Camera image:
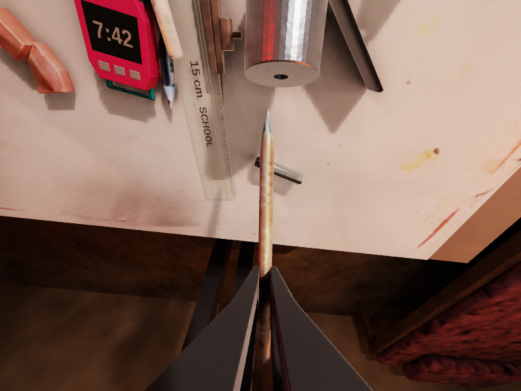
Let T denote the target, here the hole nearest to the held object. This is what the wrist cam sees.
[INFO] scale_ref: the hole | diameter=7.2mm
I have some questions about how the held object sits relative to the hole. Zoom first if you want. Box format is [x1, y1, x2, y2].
[210, 30, 350, 170]
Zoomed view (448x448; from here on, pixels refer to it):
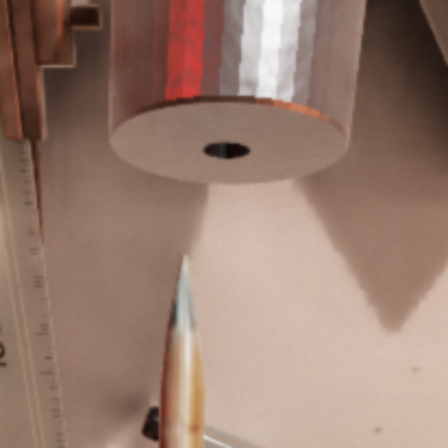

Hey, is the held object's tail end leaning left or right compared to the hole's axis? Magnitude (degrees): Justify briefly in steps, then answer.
Leading end at [184, 255]
20 mm back along its center line: [181, 382]
If it were straight, that would be at [177, 384]
The difference has a component of 4.9 px right
At about 6.04 px/mm, that's 4.9 / 6.04 = 0.8 mm
Its tail end leans asin(0.8 / 20) = 2° that way, so its leading end points left
Answer: right, 2°

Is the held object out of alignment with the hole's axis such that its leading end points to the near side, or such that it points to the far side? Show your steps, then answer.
If it were straight, the held object would be seen about 81° from end-on
It's seen about 69° from end-on
Its tail end leans 81 - 69 = 12° to the near side, so its leading end points to the far side
Answer: far side
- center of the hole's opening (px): [226, 150]
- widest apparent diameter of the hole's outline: 47 px
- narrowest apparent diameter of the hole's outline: 16 px
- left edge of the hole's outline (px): [202, 149]
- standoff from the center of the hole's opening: 15.1 mm
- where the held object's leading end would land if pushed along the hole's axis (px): [190, 148]
